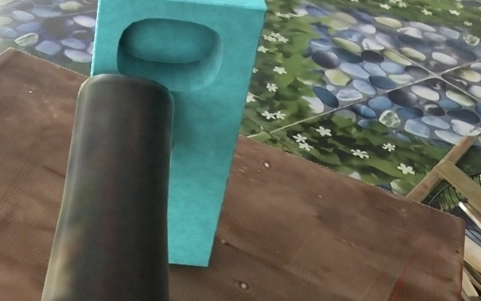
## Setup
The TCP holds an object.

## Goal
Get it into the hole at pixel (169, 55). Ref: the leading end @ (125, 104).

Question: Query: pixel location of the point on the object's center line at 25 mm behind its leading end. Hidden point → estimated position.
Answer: (120, 150)
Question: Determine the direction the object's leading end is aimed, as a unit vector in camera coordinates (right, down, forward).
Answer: [0.08, -0.43, 0.90]
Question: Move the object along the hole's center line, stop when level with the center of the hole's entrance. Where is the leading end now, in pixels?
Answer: (125, 99)
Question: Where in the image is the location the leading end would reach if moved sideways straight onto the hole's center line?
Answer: (170, 60)
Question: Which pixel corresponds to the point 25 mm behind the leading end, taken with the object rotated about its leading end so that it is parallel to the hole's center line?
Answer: (125, 155)
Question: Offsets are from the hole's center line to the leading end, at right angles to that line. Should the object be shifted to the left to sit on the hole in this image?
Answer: No
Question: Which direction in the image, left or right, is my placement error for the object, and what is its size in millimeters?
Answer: Left, 13.9 mm
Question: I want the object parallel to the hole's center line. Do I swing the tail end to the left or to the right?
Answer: Right
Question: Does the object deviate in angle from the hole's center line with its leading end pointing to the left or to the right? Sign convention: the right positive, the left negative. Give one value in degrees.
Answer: 3
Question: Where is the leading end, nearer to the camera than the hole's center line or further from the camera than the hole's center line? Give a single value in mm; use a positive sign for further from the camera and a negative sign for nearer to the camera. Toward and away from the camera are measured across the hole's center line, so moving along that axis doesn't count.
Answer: 14.4
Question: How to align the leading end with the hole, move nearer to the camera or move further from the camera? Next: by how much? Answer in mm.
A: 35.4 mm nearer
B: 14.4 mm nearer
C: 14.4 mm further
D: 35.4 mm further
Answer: B
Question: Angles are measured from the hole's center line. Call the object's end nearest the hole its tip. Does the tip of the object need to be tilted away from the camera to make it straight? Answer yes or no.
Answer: no
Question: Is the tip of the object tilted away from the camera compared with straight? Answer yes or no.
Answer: yes
